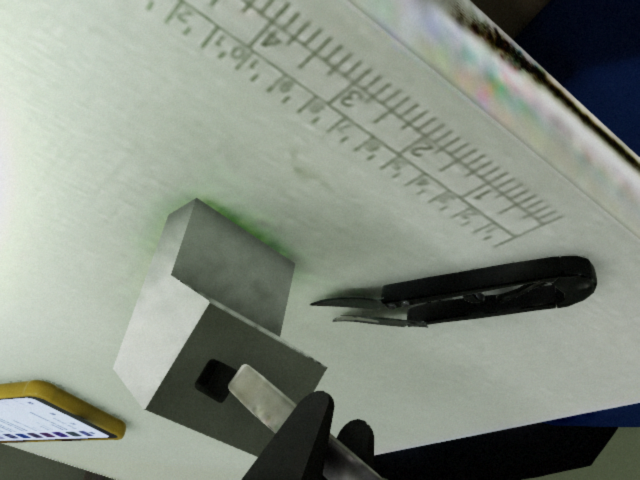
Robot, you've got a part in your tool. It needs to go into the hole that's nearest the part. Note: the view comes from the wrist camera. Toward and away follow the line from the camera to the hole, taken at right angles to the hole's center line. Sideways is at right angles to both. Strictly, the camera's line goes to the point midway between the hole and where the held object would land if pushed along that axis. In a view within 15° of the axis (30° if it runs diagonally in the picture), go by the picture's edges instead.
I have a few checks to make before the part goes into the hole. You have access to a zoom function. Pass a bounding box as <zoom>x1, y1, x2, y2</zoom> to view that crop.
<zoom>160, 270, 330, 440</zoom>
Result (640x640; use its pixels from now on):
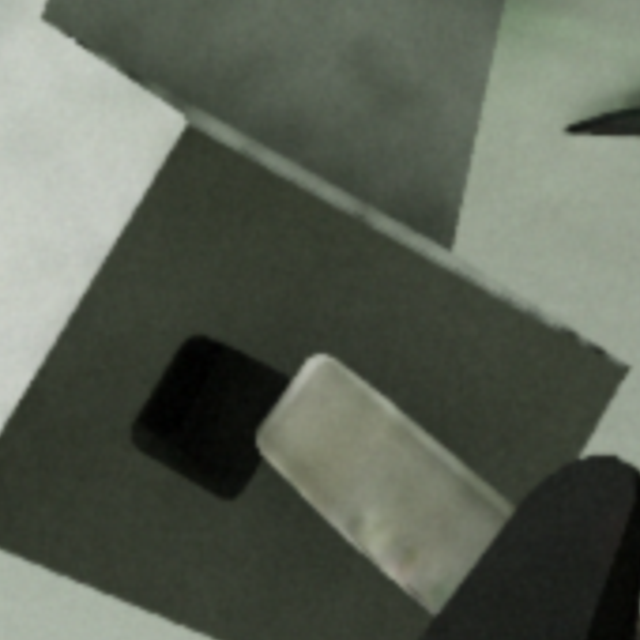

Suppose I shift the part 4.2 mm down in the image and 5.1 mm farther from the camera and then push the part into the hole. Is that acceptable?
No. Roll the part 7.0 degrees counterclockwise, as seen from its rear end. Then make that move, and push it straight in.

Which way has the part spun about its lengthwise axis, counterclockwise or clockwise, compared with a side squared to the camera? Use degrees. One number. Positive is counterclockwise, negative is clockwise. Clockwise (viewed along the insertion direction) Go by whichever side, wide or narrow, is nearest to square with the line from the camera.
5.1

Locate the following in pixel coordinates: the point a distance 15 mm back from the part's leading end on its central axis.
[395, 490]

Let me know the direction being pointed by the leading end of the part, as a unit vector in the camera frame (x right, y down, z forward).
[-0.51, -0.17, 0.85]

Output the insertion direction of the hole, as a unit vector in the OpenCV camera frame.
[-0.52, -0.17, 0.84]

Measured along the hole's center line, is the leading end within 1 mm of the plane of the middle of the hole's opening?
no

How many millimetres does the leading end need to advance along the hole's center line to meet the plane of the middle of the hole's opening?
14.8 mm

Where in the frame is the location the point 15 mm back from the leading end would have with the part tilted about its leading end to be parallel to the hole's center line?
[399, 490]

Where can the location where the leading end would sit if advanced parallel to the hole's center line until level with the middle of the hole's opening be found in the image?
[208, 328]
